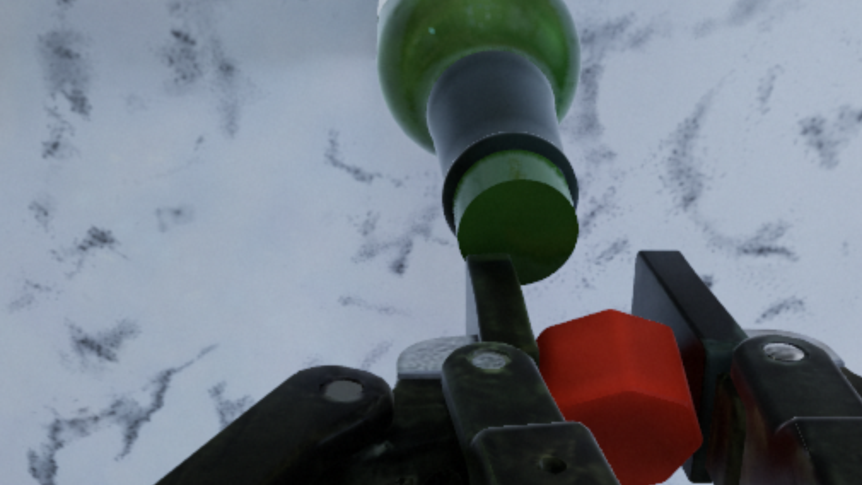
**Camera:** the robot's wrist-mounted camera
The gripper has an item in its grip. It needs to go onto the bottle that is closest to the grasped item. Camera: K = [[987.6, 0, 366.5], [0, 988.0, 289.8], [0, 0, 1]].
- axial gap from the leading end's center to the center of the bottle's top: 26.9 mm
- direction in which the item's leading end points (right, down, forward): [0.00, -0.67, 0.74]
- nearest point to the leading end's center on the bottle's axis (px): [539, 324]
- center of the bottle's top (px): [518, 234]
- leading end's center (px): [598, 369]
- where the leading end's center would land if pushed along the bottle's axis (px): [569, 275]
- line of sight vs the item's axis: 48 degrees

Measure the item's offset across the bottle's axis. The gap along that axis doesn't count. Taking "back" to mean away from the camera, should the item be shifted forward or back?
forward

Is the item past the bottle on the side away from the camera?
Yes

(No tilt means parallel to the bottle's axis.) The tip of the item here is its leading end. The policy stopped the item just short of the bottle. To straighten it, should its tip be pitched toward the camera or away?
Its tip should be pitched away from the camera.
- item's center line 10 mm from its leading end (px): [610, 422]
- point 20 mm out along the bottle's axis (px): [533, 298]
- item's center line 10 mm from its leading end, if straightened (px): [611, 412]
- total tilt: 11 degrees
